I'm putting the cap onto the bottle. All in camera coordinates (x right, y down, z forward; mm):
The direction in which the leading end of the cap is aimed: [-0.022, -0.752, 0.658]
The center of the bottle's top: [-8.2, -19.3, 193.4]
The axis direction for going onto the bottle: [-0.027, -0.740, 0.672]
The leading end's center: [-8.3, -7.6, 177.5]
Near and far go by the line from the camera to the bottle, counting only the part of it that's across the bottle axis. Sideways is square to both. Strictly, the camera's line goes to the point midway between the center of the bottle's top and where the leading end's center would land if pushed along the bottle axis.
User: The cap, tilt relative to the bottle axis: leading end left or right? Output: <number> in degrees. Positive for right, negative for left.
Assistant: 0
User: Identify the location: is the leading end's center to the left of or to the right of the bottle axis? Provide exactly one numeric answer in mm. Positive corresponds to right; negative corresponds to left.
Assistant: -0.8
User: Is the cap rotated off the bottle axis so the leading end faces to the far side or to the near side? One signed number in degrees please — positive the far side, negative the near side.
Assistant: -1
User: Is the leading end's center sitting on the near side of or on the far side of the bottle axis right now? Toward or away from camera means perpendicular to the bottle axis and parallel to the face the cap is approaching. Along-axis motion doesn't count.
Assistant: near side
